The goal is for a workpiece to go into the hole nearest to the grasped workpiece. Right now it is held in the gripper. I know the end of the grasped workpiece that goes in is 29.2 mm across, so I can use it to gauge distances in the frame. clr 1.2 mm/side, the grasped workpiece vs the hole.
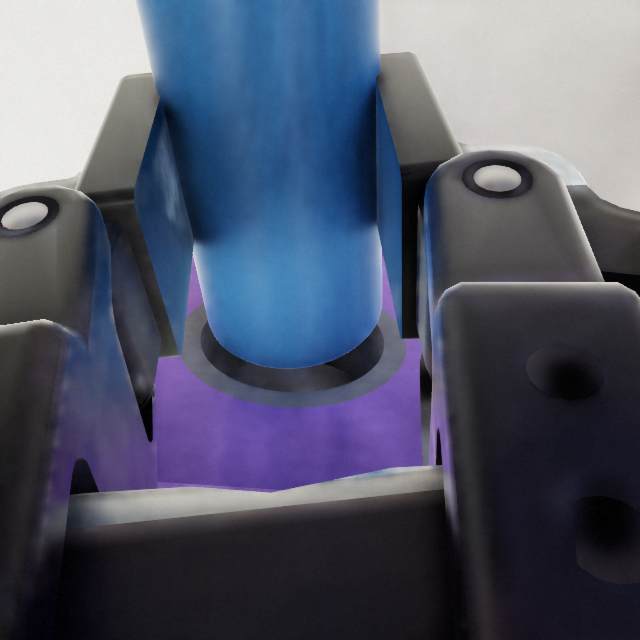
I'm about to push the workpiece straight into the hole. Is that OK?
No. Tilt the workpiece's rear end 7° right and 12° to the far side, pivoting on its leading end. Then push it straight in.
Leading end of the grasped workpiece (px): (295, 308)
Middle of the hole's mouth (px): (292, 336)
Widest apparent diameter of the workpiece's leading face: 174 px
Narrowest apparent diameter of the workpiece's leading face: 117 px
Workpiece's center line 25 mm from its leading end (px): (280, 180)
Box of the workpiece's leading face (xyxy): [208, 254, 381, 371]
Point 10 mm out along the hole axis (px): (294, 285)
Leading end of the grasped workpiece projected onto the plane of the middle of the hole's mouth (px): (294, 337)
